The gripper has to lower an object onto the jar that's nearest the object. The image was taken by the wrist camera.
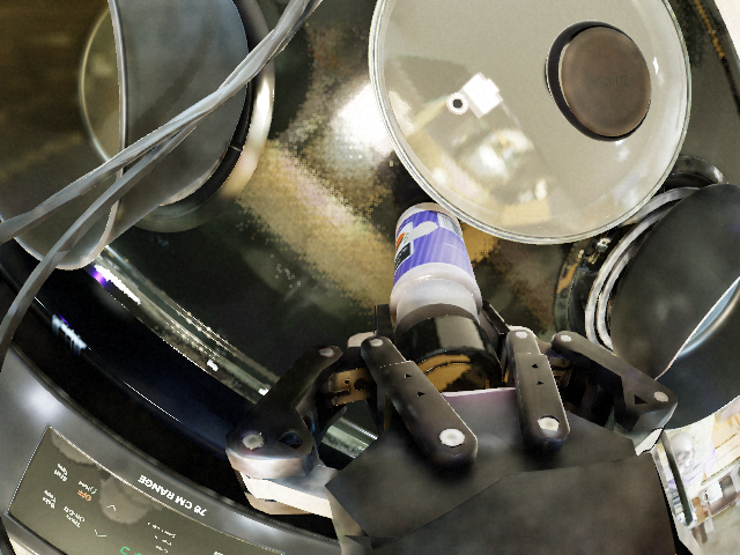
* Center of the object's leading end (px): [442, 356]
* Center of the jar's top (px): [438, 337]
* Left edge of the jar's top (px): [394, 341]
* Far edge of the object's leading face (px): [444, 389]
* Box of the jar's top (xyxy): [394, 303, 480, 366]
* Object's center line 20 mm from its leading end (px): [450, 389]
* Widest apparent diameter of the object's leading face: 100 px
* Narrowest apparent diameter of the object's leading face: 72 px
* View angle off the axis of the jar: 45°
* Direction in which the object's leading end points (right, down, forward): [0.00, -0.47, 0.88]
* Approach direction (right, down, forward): [0.11, -0.56, 0.82]
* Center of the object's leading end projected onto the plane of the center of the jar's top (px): [441, 347]
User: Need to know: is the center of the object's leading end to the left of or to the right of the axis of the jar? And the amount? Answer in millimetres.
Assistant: Right, 1.2 mm
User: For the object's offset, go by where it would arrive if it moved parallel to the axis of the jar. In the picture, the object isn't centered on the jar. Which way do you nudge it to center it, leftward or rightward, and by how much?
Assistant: Leftward, 1.2 mm
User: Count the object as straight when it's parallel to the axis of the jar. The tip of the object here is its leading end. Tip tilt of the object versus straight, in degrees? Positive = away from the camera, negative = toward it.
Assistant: +5°
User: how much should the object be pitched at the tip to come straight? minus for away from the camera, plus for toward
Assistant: +5°
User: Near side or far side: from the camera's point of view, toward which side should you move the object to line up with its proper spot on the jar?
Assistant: Near side
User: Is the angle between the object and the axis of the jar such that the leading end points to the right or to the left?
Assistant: Left
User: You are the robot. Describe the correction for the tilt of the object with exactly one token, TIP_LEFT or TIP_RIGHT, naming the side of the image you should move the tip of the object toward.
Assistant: TIP_RIGHT
